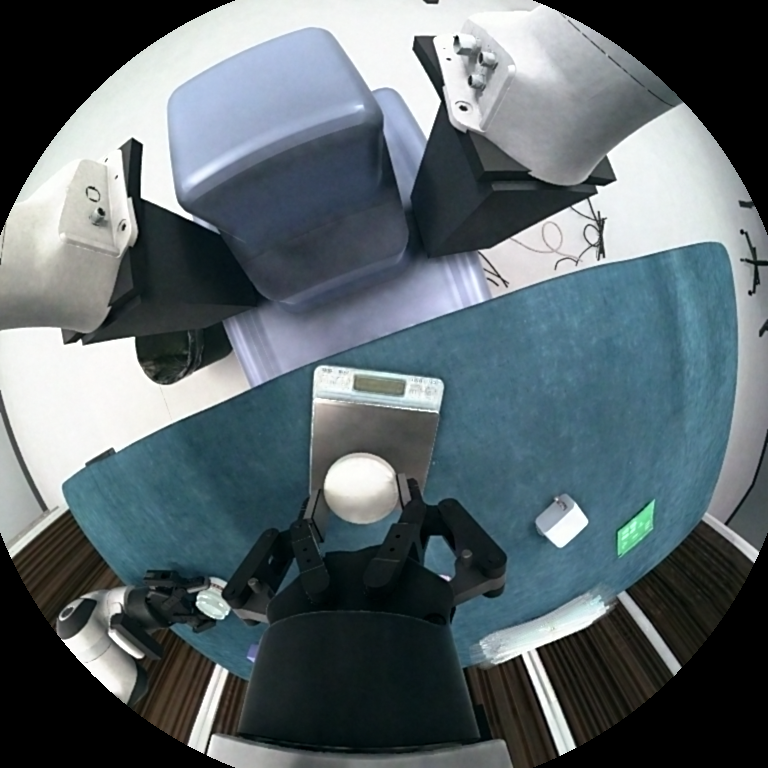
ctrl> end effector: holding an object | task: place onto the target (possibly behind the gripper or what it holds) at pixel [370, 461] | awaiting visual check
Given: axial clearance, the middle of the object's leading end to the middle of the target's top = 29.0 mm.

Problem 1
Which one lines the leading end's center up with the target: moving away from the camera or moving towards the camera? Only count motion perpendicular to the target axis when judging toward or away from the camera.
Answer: Towards

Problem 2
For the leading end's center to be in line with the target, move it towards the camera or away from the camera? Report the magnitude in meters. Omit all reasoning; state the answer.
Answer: Towards, 0.0067 m

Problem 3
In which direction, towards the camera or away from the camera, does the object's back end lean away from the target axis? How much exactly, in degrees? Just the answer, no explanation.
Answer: Towards, 8.7°

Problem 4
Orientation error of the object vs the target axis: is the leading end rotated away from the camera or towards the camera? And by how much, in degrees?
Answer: Away, 8.7°

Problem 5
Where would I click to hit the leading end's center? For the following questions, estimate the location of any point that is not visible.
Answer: (361, 486)

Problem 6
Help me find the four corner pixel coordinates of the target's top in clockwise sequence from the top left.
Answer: (313, 397), (440, 411), (419, 511), (309, 501)

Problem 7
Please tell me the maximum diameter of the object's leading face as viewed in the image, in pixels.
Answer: 73 px

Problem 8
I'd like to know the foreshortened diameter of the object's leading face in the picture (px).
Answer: 64 px

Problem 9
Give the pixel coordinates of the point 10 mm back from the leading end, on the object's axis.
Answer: (360, 492)

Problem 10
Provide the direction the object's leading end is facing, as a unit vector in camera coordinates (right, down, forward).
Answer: [-0.01, -0.08, 1.00]

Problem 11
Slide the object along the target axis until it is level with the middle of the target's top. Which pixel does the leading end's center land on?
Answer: (363, 467)
